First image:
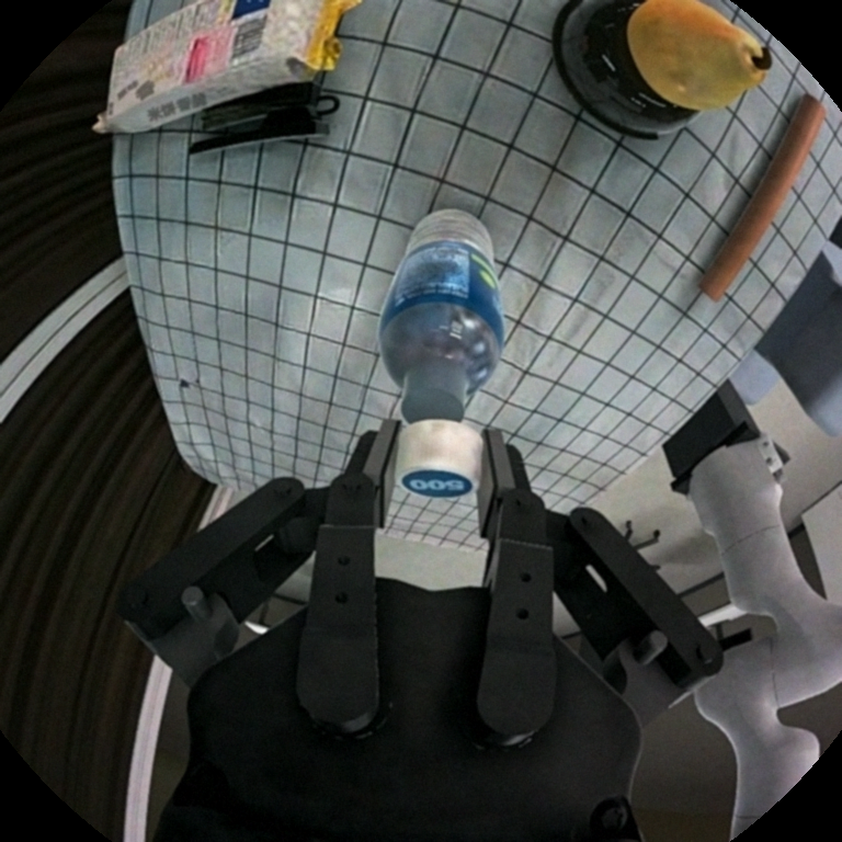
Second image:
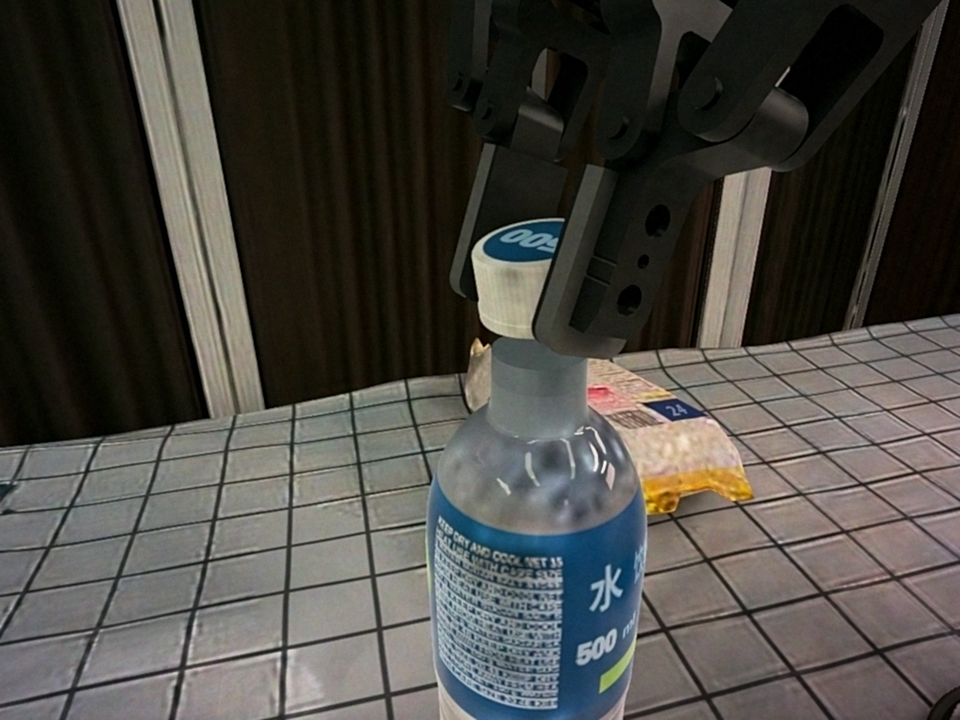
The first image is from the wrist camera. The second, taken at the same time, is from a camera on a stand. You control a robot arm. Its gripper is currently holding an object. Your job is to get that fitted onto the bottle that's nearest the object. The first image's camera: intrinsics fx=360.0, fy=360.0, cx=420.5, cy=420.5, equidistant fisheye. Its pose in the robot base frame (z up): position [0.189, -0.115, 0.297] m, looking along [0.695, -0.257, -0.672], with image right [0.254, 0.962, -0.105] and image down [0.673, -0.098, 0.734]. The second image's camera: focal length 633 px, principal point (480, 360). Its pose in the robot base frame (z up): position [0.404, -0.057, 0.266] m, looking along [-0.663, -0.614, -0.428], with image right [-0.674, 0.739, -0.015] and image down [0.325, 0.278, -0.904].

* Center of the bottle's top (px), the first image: (432, 411)
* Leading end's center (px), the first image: (440, 442)
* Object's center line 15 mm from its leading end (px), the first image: (437, 479)
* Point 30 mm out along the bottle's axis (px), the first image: (425, 475)
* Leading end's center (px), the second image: (544, 307)
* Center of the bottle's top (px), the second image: (539, 348)
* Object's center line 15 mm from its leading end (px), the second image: (537, 248)
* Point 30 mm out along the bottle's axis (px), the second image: (542, 233)
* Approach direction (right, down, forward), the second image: [0.02, 0.90, 0.43]
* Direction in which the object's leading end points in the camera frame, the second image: [0.15, 0.85, 0.51]
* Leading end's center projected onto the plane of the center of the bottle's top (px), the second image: (542, 356)
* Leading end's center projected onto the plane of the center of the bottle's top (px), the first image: (443, 416)
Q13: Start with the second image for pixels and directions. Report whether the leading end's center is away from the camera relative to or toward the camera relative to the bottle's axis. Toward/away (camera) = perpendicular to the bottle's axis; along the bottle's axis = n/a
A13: Toward
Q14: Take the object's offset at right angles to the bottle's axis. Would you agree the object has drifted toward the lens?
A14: Yes
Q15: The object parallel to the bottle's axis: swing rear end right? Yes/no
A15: Yes
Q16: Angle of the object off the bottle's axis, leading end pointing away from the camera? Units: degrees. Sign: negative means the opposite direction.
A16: 6
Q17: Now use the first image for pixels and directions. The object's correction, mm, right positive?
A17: -4.3 mm
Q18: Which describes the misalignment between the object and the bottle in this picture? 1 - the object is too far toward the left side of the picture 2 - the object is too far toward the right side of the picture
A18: 2
